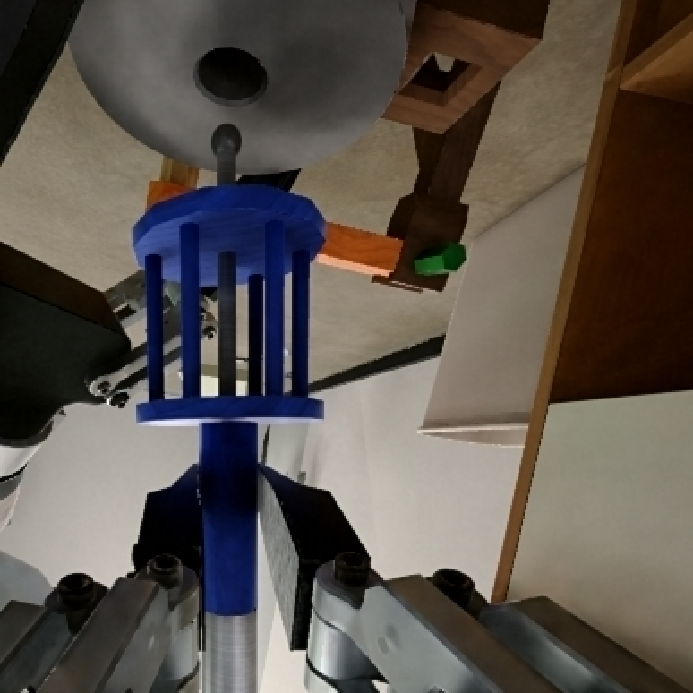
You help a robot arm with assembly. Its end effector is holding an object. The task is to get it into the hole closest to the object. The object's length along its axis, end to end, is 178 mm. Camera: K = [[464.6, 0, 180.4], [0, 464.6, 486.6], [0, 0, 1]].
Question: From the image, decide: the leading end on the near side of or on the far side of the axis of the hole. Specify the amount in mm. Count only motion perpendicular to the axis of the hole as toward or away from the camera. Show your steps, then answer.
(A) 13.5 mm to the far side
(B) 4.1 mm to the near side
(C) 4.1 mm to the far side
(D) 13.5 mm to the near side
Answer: Leading end at [226, 125], hole at [230, 79]
Gap along the axis ≈ 8.2 mm
Pushed straight in, it lands at [231, 92]
Its miss has a component of 12.7 px to the far side
Scale that way ≈ 3.07 px/mm
Offset = 12.7 / 3.07 = 4.1 mm
Answer: C

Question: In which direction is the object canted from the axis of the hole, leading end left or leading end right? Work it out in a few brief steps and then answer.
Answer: Leading end at [226, 125]
50 mm back along its center line: [227, 325]
If it were straight, that would be at [195, 322]
The difference has a component of 32.3 px right
At about 3.72 px/mm, that's 32.3 / 3.72 = 8.7 mm
Its back end leans asin(8.7 / 50) = 10° that way, so its leading end points left
Answer: Left

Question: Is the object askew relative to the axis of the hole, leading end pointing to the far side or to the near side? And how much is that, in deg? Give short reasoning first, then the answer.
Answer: If it were straight, the object would be seen about 57° from end-on
It's seen about 58° from end-on
Its back end leans 58 - 57 = 1° to the far side, so its leading end points to the near side
Answer: Near side, 1 deg

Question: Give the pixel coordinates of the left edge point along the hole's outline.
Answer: [195, 72]

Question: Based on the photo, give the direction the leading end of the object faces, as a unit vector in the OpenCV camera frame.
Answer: [-0.02, -1.00, -0.10]
